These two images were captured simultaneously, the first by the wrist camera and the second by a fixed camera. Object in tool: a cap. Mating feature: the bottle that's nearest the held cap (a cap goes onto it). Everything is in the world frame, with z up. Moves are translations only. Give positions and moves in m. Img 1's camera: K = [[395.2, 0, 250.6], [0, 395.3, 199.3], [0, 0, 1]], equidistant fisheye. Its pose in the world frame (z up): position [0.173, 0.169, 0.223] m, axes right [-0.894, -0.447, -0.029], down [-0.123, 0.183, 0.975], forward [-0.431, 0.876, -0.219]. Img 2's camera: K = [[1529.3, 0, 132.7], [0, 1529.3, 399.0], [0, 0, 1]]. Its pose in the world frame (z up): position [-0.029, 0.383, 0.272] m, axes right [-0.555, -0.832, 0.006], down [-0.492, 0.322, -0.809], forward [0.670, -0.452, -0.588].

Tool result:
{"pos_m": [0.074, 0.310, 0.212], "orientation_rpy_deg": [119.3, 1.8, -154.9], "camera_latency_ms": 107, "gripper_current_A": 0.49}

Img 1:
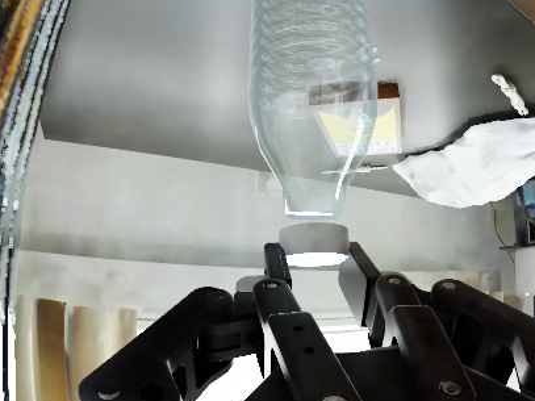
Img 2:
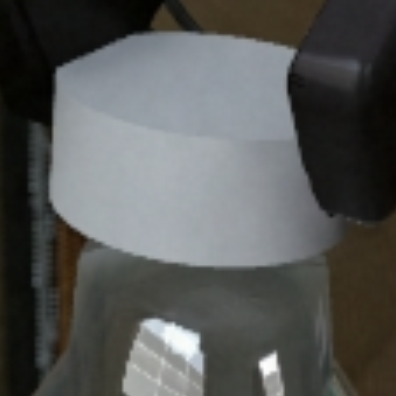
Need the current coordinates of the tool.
[0.074, 0.310, 0.212]

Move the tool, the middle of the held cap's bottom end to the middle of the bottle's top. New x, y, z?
[0.074, 0.310, 0.205]
